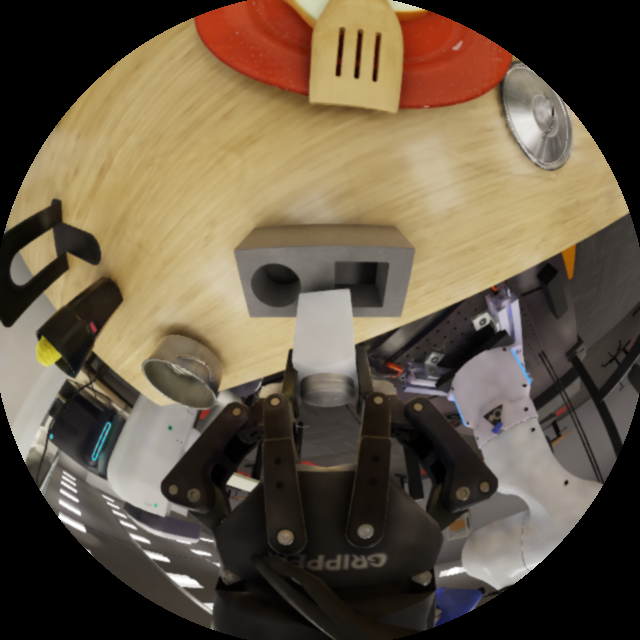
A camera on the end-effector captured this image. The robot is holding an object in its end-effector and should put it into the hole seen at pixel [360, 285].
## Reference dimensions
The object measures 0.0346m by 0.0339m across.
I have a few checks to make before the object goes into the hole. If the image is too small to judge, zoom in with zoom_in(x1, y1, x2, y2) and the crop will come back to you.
zoom_in(260, 180, 510, 430)
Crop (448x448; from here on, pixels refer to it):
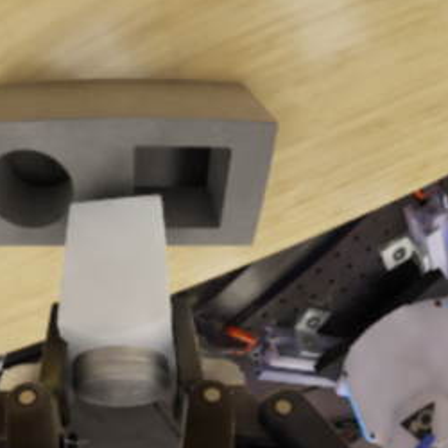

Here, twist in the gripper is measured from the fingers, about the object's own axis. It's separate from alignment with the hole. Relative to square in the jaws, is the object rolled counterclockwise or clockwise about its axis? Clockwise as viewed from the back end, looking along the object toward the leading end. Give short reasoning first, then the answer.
Across its leading end, its midline runs from [79, 233] to [164, 225]
Square in the fingers, that would run from [78, 229] to [164, 228]
So it's rolled about 7° counterclockwise
=> Counterclockwise

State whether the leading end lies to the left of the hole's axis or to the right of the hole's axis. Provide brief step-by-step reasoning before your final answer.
Leading end at [121, 229], hole at [180, 189]
Gap along the axis ≈ 9.4 mm
Pushed straight in, it lands at [121, 215]
Its miss has a component of 61.6 px left
Scale that way ≈ 2.46 px/mm
Offset = 61.6 / 2.46 = 25.0 mm
=> Left

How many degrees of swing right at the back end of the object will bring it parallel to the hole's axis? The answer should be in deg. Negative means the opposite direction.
1

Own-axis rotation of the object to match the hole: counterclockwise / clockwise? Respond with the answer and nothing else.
Clockwise

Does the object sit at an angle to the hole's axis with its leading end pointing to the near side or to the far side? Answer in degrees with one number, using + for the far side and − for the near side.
-11

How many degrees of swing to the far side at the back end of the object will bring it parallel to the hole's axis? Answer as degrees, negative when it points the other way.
-11

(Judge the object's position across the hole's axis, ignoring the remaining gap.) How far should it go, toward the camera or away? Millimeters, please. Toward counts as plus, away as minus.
+9.6 mm

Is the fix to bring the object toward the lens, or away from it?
Toward the lens, 9.6 mm.

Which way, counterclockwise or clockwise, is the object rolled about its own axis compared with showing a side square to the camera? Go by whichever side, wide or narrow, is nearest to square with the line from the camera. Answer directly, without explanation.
Counterclockwise

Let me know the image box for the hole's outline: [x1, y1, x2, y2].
[132, 145, 232, 228]

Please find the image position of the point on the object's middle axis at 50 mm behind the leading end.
[120, 344]

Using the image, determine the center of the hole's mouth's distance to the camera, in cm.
16.3 cm

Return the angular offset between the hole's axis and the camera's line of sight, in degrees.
32°

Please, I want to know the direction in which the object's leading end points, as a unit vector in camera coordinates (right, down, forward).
[0.02, -0.78, 0.63]

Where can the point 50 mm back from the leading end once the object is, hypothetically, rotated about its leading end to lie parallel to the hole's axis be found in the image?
[120, 327]
